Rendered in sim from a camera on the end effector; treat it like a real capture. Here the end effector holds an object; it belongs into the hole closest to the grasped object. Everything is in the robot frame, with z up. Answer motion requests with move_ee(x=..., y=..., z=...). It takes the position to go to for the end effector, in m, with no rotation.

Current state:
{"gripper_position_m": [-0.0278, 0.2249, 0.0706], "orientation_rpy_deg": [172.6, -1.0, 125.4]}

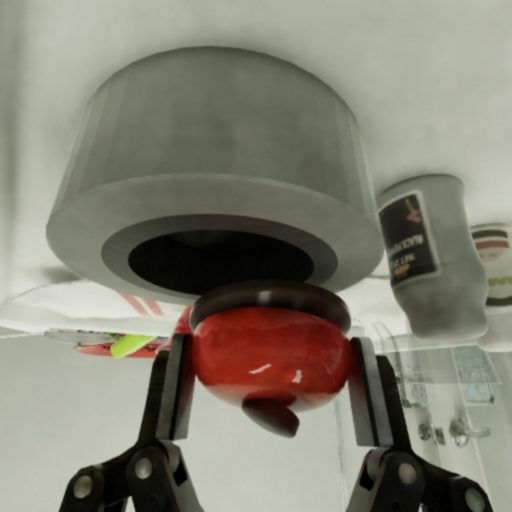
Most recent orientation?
[172.6, -1.0, 125.4]

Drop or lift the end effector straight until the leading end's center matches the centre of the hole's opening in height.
move_ee(x=-0.0278, y=0.2249, z=0.0548)

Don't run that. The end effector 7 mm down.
move_ee(x=-0.0278, y=0.2249, z=0.0636)
